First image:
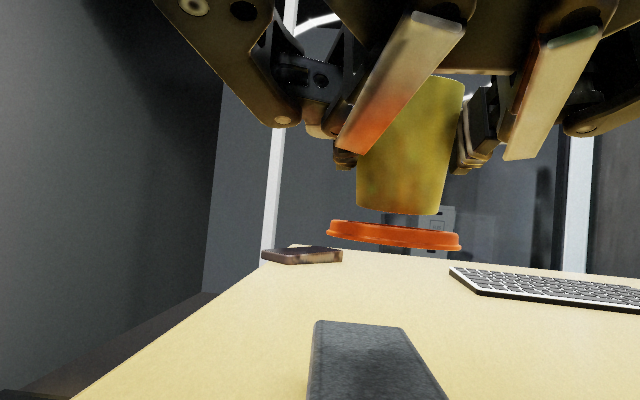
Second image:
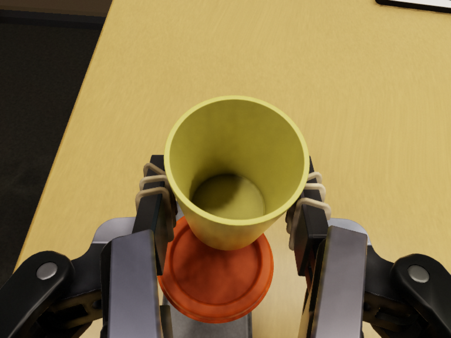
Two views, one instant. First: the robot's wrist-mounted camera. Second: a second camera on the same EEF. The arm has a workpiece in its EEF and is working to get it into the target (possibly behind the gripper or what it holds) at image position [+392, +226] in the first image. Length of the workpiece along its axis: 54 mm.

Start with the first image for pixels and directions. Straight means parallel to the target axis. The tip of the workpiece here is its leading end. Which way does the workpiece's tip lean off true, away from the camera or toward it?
Away

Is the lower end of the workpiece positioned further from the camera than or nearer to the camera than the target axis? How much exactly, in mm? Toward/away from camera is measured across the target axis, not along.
Further, 19.3 mm

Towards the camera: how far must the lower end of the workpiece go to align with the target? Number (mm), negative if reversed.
19.3

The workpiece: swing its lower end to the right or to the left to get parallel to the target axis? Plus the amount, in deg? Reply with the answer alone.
Right, 1°

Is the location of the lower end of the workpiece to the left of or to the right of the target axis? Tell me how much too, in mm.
Right, 0.6 mm

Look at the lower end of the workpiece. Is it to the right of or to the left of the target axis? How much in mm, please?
Right, 0.6 mm
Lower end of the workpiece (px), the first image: (395,208)
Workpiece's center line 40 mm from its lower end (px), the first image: (406,118)
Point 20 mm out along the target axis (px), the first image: (397,176)
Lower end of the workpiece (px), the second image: (227,210)
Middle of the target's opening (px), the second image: (216,257)
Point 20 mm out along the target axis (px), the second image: (218,239)
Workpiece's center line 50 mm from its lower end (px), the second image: (236,159)
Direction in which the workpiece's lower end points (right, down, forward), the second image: [-0.05, 0.42, 0.90]
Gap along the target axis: 7.7 mm
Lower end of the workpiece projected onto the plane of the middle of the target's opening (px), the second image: (226,217)
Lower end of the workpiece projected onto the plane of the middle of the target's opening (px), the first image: (394,225)
